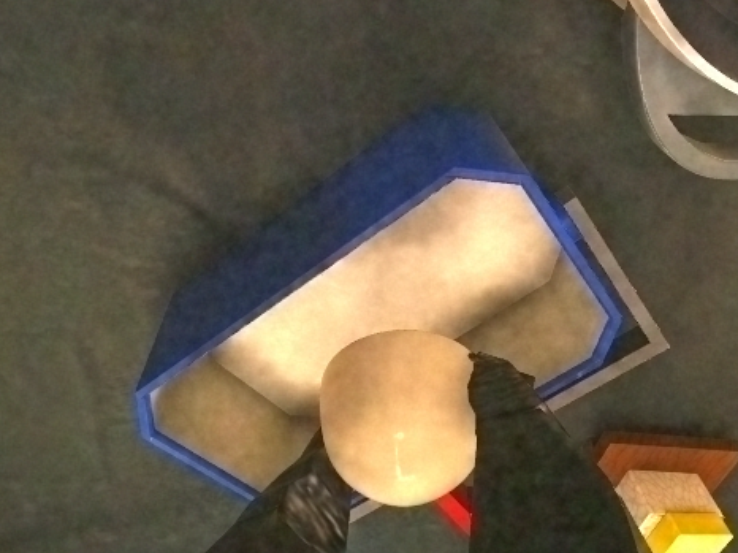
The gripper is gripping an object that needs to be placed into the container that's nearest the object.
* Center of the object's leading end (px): (404, 384)
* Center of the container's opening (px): (380, 378)
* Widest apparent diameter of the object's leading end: 163 px
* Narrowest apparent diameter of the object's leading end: 107 px
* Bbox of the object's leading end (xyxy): [322, 325, 484, 433]
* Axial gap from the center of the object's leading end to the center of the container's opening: 13.0 mm
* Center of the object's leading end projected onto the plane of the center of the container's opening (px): (398, 348)

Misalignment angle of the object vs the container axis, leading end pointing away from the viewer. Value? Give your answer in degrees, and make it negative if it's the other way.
-4

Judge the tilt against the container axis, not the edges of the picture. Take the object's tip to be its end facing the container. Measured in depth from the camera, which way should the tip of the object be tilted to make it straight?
Away from the camera

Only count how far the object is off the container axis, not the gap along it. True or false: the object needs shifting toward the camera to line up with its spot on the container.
False

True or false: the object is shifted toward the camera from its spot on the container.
True

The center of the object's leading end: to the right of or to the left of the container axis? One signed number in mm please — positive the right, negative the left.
5.7

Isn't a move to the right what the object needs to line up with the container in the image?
No

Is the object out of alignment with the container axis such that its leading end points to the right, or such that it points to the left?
Right
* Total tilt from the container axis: 7 degrees
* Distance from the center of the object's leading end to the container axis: 11.3 mm
